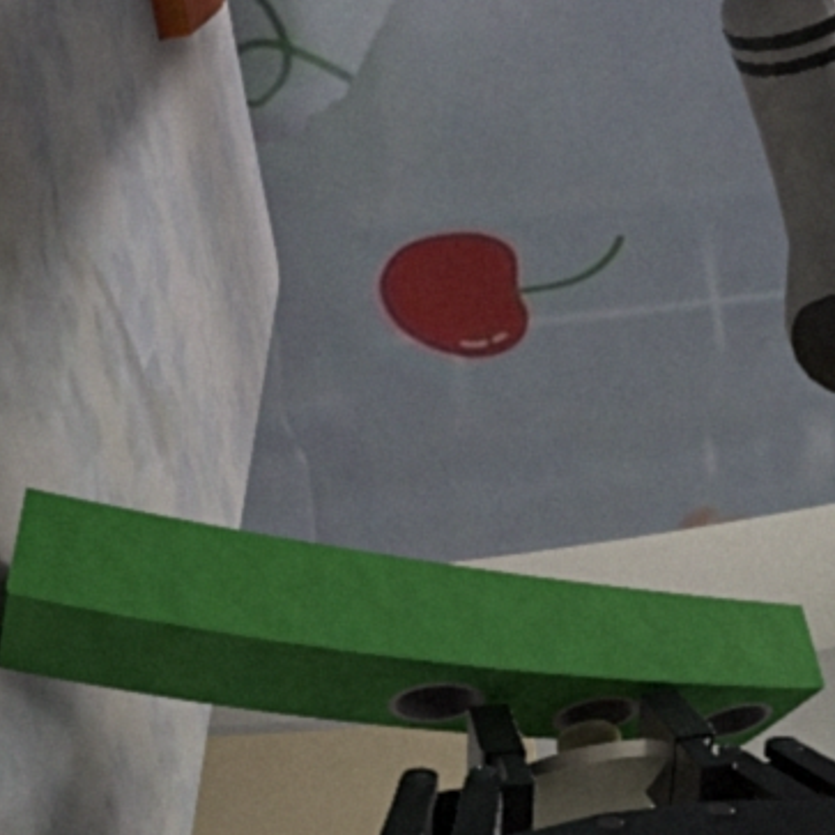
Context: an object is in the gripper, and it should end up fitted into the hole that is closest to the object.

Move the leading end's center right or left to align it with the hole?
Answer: right
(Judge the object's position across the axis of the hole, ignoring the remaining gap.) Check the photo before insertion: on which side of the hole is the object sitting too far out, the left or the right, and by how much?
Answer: The left, 2.2 mm
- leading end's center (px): (585, 726)
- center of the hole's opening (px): (596, 715)
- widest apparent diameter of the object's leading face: 56 px
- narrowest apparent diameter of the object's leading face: 20 px
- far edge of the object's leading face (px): (587, 735)
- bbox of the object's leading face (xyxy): [558, 714, 613, 737]
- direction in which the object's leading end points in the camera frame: [-0.01, -0.67, 0.74]
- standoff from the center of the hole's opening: 2.6 mm
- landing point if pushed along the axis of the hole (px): (584, 714)
